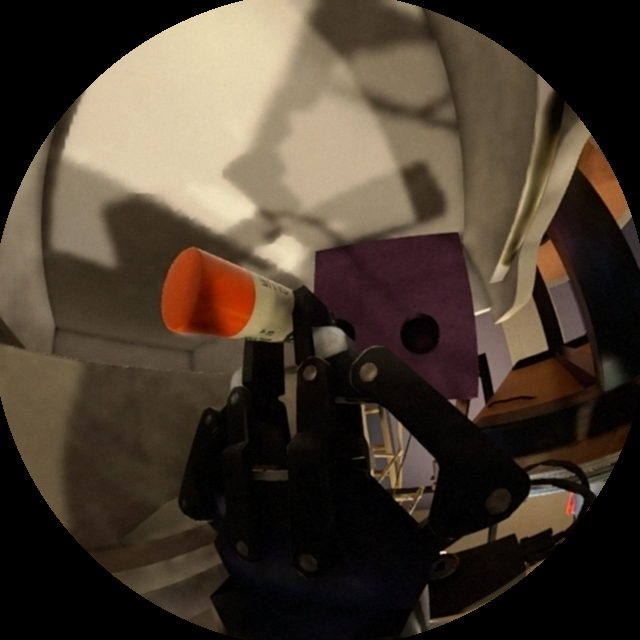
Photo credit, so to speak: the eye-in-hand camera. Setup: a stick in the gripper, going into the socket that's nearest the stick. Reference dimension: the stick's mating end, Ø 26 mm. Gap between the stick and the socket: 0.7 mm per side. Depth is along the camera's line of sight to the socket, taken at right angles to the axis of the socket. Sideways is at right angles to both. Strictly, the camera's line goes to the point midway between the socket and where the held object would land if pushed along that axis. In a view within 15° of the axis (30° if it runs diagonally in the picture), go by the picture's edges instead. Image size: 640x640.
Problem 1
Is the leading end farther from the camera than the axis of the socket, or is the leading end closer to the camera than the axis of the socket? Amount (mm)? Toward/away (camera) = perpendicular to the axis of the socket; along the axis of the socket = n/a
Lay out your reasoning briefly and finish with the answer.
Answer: Leading end at [318, 324], socket at [336, 337]
Gap along the axis ≈ 24.9 mm
Pushed straight in, it lands at [332, 331]
Its miss has a component of 6.4 px farther from the camera
Scale that way ≈ 1.27 px/mm
Offset = 6.4 / 1.27 = 5.0 mm
Answer: 5.0 mm farther
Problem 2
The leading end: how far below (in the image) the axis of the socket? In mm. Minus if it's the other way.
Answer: -2.3
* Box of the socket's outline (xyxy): [319, 318, 355, 356]
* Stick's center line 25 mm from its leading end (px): [296, 319]
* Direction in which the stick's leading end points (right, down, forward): [0.44, 0.13, 0.89]
